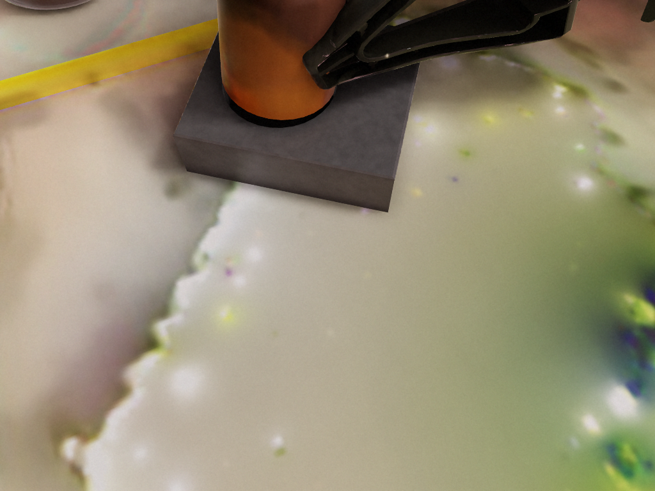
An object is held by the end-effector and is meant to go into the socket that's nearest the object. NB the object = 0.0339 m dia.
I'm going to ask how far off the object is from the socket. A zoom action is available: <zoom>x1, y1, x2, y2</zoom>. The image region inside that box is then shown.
<zoom>200, 0, 400, 200</zoom>
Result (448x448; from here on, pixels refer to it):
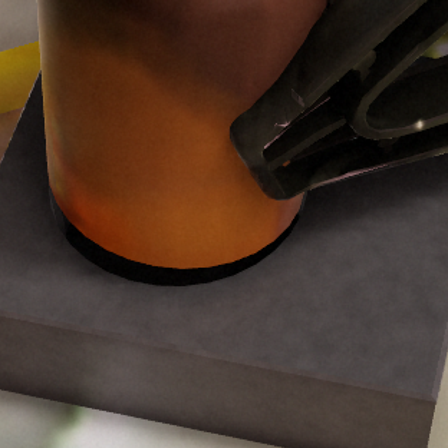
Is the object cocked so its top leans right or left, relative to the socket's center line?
right
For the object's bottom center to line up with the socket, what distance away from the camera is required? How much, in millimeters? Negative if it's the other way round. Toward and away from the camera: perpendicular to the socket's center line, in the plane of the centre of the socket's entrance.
1
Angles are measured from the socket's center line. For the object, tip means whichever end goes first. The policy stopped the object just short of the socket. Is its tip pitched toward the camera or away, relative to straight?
Its tip is pitched toward the camera.
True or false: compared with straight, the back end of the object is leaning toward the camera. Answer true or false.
false
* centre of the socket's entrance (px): x=178, y=181
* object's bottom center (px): x=177, y=169
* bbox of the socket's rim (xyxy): [49, 86, 306, 285]
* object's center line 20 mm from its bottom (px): x=184, y=46
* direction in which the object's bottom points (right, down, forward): [-0.11, 0.48, 0.87]
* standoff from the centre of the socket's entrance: 3 mm
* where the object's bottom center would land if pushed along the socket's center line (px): x=179, y=185
